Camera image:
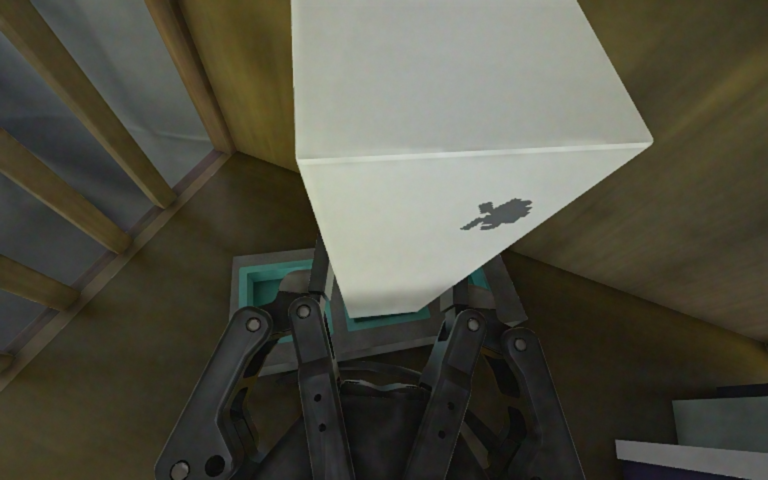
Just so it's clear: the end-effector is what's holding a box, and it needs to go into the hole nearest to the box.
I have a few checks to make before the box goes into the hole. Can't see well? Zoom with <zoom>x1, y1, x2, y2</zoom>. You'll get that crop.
<zoom>260, 0, 630, 370</zoom>
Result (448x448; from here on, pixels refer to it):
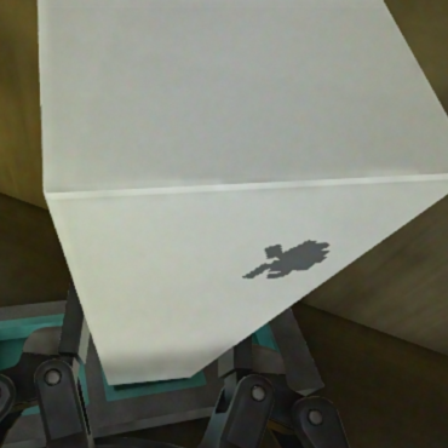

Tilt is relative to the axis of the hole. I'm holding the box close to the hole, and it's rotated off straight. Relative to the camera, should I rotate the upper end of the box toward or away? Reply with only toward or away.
away

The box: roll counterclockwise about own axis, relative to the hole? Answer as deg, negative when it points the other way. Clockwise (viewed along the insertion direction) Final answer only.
-4

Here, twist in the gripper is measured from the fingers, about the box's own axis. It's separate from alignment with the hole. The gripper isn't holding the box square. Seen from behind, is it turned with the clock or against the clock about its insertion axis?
It's turned against the clock.

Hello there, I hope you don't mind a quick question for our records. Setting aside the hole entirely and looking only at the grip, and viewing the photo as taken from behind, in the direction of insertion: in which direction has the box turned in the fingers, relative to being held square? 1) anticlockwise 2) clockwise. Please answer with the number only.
1

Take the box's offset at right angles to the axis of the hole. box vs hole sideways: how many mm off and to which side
2.2 mm, left
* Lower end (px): (145, 341)
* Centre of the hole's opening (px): (147, 346)
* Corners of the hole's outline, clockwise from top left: (101, 316), (177, 307), (196, 377), (112, 391)
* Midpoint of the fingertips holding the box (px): (161, 265)
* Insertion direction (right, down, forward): [-0.12, 0.51, 0.85]
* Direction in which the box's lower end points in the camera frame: [-0.07, 0.36, 0.93]
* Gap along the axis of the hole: 5.2 mm
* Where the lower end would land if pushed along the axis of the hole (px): (144, 344)
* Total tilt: 10 degrees
